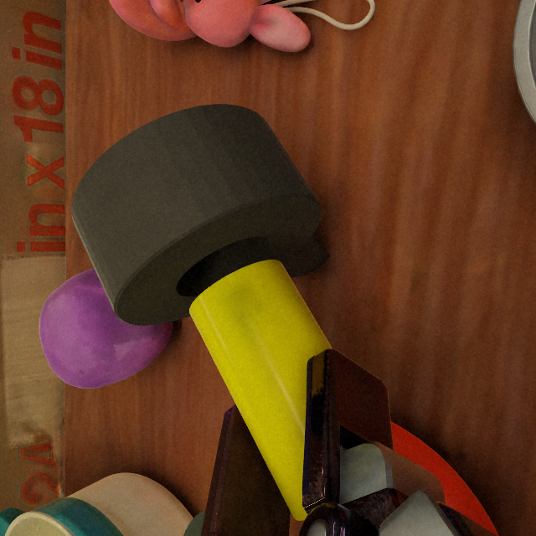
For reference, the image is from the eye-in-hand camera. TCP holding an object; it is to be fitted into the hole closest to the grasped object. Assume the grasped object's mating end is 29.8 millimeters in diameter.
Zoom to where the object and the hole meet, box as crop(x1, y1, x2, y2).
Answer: crop(60, 190, 320, 450)
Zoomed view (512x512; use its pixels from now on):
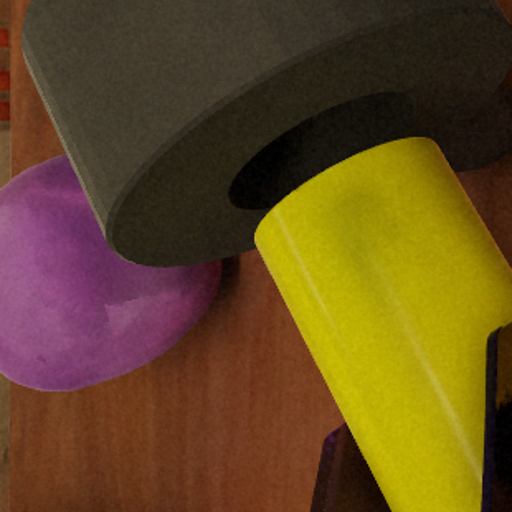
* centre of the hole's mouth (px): (325,153)
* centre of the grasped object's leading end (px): (346,193)
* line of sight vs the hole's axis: 71°
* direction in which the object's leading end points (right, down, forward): [-0.48, -0.83, 0.28]
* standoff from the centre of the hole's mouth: 8 mm
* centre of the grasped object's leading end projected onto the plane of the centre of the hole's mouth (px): (323,150)

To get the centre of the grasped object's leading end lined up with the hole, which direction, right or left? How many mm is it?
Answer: 0 mm

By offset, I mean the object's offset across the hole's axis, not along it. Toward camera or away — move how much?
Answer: 2 mm away from the camera.

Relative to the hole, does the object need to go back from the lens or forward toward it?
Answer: Back from the lens, 2 mm.

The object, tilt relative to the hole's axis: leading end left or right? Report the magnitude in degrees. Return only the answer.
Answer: 0°

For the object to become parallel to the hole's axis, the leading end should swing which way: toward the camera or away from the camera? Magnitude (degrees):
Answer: 0°
